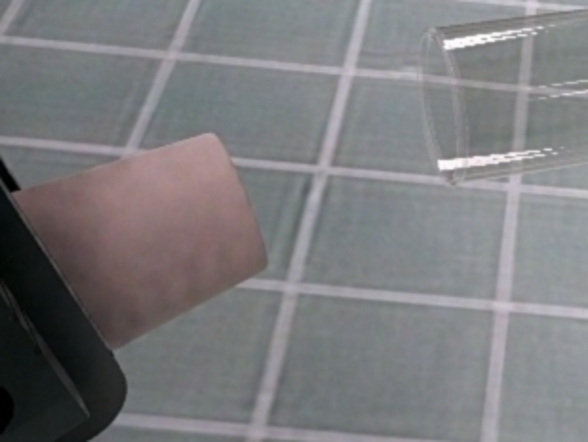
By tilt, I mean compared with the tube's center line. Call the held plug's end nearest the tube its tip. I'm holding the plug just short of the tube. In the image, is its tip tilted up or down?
Up
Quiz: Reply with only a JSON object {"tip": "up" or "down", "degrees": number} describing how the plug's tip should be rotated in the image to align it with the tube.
{"tip": "down", "degrees": 14}
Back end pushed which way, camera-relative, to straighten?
Away from the camera.
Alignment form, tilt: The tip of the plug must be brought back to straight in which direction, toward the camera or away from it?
The tip must be brought back 2° toward the camera.
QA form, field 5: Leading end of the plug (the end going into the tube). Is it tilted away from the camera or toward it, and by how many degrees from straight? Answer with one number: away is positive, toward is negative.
2°
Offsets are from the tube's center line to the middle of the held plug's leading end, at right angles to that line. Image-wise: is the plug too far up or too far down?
Too far down
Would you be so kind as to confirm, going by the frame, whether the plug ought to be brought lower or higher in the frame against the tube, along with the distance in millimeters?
Higher, 7 mm
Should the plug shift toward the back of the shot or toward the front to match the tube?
Toward the back
